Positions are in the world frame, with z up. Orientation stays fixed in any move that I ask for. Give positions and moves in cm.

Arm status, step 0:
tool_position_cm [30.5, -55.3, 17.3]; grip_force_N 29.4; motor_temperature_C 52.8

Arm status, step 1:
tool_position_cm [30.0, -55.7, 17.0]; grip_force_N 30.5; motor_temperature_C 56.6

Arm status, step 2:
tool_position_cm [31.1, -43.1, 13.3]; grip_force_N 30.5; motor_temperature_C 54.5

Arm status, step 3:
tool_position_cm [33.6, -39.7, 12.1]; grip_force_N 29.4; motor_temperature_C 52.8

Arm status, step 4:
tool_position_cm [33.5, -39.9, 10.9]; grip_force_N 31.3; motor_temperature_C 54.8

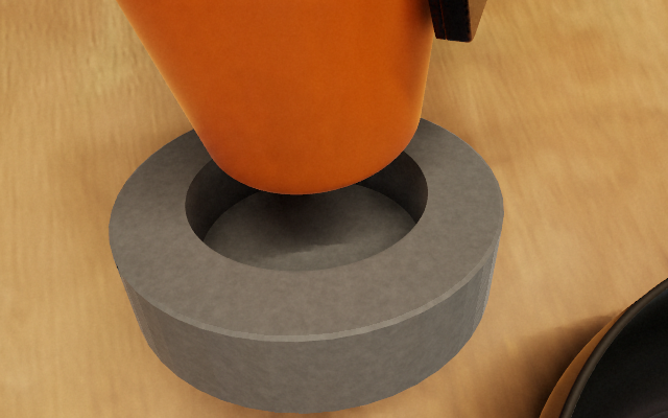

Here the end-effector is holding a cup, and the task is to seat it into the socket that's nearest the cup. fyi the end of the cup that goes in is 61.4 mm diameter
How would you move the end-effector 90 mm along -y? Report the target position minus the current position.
[0.0, -9.0, 0.0]

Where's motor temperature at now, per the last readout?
54.8 C

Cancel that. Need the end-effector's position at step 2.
[31.1, -43.1, 13.3]
